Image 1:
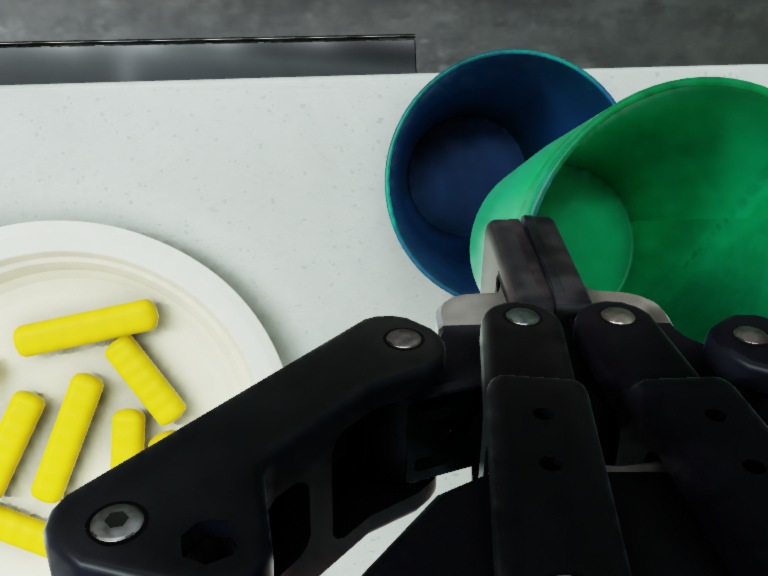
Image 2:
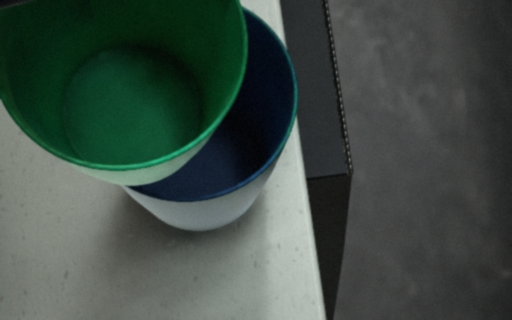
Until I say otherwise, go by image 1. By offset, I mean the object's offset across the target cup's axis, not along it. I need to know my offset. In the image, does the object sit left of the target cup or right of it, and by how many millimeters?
Right of it, 9 mm

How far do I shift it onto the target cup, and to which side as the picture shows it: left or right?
9 mm to the left

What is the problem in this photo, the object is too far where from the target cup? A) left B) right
B

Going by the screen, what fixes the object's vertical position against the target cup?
Bring it higher

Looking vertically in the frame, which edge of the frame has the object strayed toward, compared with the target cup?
The bottom edge

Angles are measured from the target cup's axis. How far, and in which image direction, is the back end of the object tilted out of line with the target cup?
5° to the right

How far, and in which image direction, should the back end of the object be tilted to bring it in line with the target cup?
5° to the left

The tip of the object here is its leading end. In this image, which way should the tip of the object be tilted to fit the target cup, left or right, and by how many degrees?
Right, 5 degrees

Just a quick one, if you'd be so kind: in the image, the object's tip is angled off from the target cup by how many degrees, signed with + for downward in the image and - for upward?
+2°

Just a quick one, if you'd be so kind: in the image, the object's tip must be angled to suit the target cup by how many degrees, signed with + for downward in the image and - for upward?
-2°

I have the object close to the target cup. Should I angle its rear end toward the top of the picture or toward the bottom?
Bottom
